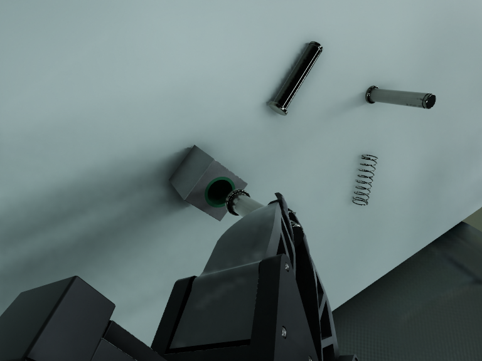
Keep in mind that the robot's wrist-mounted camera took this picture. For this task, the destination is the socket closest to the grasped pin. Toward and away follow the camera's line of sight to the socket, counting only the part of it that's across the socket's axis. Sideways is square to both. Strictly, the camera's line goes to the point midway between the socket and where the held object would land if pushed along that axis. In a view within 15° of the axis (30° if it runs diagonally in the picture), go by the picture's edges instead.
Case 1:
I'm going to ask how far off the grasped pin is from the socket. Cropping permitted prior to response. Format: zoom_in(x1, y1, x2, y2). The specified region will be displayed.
zoom_in(180, 140, 280, 240)
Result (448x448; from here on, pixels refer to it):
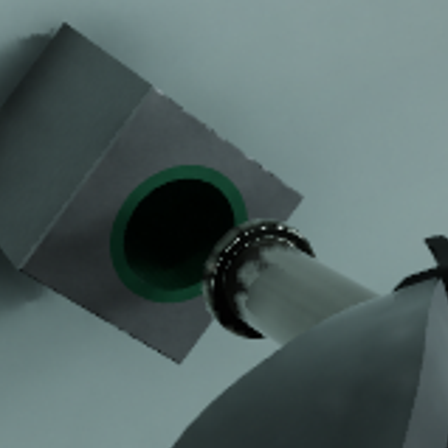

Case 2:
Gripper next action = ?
Tilt the grasped pin's back end 5° down in the image and 6° away from the camera, pivoting on its leading end. Move the grasped pin 2.8 mm down in the image and 0.6 mm toward the camera. Then guide it straight in.
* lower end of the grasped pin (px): (256, 276)
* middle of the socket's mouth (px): (180, 235)
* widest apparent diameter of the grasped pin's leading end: 121 px
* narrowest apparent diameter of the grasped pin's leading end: 104 px
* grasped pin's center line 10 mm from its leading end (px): (289, 296)
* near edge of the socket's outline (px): (141, 200)
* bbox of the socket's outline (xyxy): [123, 178, 234, 290]
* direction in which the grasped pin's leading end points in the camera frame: [-0.44, -0.21, 0.88]
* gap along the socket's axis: 20.5 mm
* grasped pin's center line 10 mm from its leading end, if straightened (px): (289, 305)
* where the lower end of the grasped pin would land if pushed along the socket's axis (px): (195, 223)
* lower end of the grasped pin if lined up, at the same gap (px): (239, 289)
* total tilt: 7°
